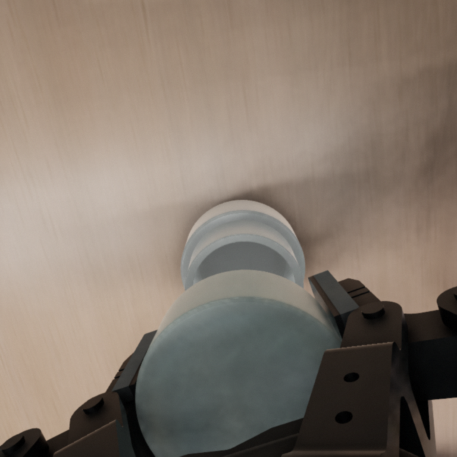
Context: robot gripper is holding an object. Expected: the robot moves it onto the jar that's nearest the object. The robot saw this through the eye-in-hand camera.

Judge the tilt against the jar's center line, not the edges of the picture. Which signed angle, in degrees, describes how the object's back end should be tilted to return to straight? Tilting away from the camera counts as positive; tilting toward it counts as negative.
+7°
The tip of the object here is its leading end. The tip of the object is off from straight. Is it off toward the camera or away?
away
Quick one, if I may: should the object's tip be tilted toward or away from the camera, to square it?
Toward
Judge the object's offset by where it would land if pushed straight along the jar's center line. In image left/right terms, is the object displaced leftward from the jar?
Yes
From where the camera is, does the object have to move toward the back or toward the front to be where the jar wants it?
front
